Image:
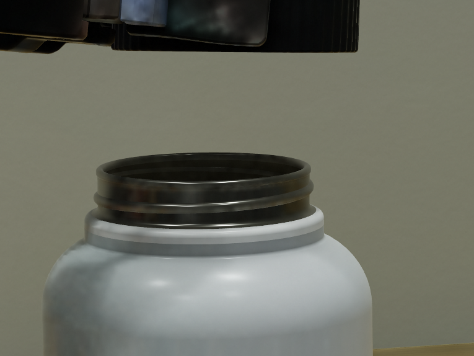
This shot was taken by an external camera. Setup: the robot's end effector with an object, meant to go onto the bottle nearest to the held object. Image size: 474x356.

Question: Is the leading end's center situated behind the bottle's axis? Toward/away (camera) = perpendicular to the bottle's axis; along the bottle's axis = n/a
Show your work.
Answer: Leading end at (234, 51), bottle at (203, 166)
Gap along the axis ≈ 30.9 mm
Pushed straight on, it lands at (235, 162)
Its miss has a component of 2.9 px away from the viewer
Scale that way ≈ 0.5 px/mm
Offset = 2.9 / 0.5 = 5.8 mm
Answer: yes
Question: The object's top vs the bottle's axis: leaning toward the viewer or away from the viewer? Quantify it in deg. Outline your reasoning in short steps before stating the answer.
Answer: If it were straight, the object would be seen about 85° from end-on
It's seen about 90° from end-on
Its top leans 90 - 85 = 5° away from the viewer, so its leading end points toward the viewer
Answer: 5° away
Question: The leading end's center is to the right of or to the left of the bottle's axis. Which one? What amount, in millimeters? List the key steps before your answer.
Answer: Leading end at (234, 51), bottle at (203, 166)
Gap along the axis ≈ 30.9 mm
Pushed straight on, it lands at (235, 162)
Its miss has a component of 32.2 px to the right
Scale that way ≈ 3.61 px/mm
Offset = 32.2 / 3.61 = 8.9 mm
Answer: 8.9 mm right
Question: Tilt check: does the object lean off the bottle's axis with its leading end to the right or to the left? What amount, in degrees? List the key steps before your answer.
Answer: Leading end at (234, 51)
10 mm back along its center line: (235, 15)
If it were straight, that would be at (234, 15)
The difference has a component of 0.8 px to the right
At about 3.63 px/mm, that's 0.8 / 3.63 = 0.2 mm
Its top leans asin(0.2 / 10) = 1° that way, so its leading end points to the left
Answer: 1° left
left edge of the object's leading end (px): (110, 50)
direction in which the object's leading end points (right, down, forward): [-0.01, 1.00, 0.07]
